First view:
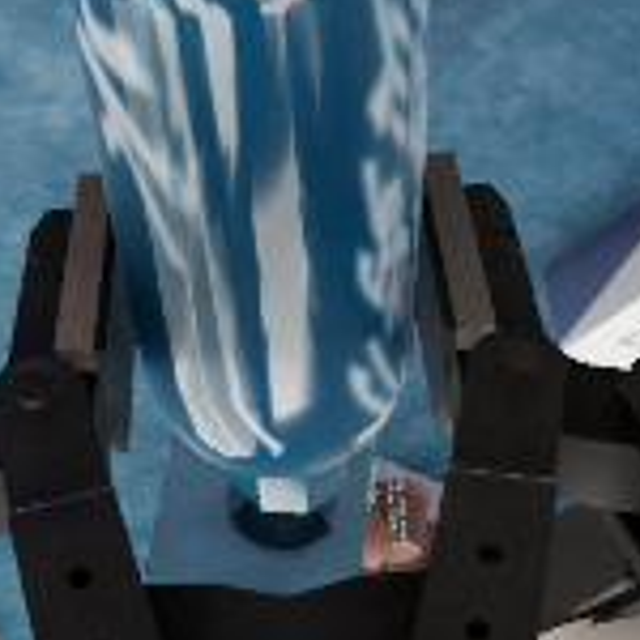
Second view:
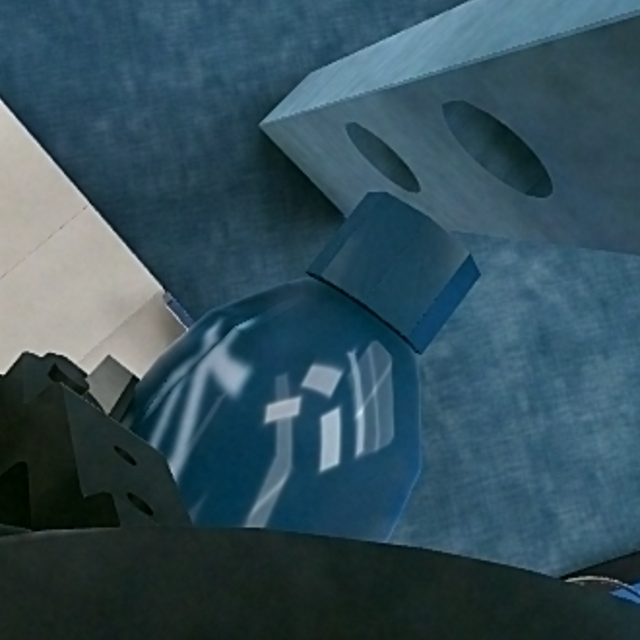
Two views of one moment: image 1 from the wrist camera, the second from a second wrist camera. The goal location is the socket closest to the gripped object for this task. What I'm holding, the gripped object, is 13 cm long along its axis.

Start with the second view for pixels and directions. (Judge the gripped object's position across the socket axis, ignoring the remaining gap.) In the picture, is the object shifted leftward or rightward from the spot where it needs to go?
It's shifted rightward.
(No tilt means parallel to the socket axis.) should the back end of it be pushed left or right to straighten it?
left
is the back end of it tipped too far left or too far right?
right
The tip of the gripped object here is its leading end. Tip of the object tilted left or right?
Left
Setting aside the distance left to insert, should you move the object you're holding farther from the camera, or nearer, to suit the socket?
Farther
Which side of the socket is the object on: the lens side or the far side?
the lens side
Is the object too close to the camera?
Yes.
